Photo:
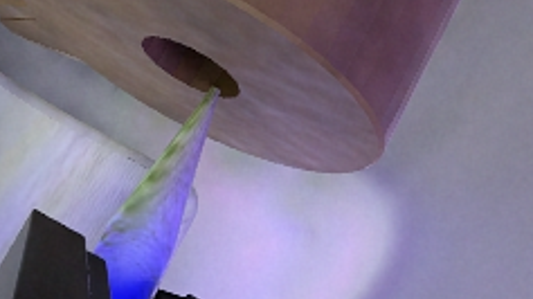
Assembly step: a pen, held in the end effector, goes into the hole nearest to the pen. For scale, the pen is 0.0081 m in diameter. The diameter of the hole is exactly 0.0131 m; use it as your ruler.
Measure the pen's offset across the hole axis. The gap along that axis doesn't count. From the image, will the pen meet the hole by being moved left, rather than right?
Yes
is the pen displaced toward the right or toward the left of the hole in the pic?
toward the right
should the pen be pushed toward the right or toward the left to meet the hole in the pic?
toward the left
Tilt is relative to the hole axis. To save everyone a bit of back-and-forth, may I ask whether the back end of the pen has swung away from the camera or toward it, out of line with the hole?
Toward
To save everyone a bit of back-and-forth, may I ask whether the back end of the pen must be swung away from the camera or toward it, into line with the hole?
Away
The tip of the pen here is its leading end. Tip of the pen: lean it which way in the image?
Right
